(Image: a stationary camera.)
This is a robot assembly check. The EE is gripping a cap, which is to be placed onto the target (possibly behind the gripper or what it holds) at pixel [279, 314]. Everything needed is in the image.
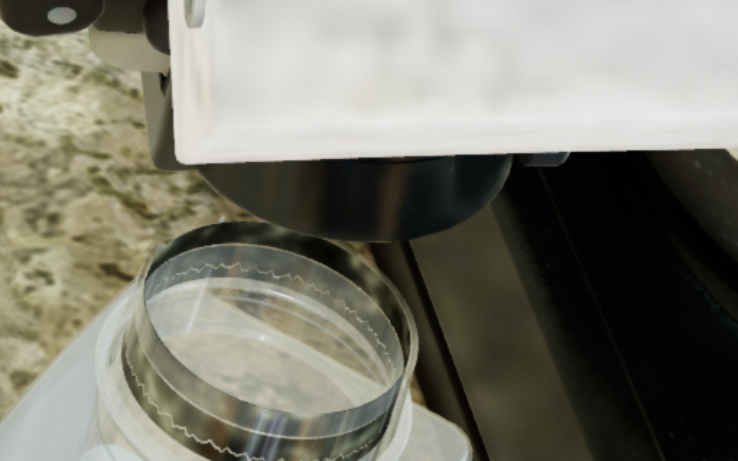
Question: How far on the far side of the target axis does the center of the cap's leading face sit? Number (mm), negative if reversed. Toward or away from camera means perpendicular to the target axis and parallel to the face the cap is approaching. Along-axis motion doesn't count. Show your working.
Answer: Leading end at (343, 132), target at (279, 314)
Gap along the axis ≈ 34.6 mm
Pushed straight on, it lands at (289, 287)
Its miss has a component of 28.2 px away from the camera
Scale that way ≈ 3.88 px/mm
Offset = 28.2 / 3.88 = 7.3 mm
Answer: 7.3
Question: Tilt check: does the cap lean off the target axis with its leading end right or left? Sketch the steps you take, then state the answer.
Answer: Leading end at (343, 132)
10 mm back along its center line: (352, 82)
If it were straight, that would be at (360, 84)
The difference has a component of 8.5 px left
At about 6.34 px/mm, that's 8.5 / 6.34 = 1.3 mm
Its top leans asin(1.3 / 10) = 7° that way, so its leading end points right
Answer: Right
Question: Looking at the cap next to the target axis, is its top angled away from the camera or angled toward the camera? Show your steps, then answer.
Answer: If it were straight, the cap would be seen about 53° from end-on
It's seen about 52° from end-on
Its top leans 53 - 52 = 1° toward the camera, so its leading end points away from the camera
Answer: Toward
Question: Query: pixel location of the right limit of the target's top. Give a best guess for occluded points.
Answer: (417, 362)
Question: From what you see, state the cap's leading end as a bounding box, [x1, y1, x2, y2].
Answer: [173, 29, 511, 245]
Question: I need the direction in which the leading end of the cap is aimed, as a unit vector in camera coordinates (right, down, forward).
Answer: [-0.15, 0.73, 0.67]
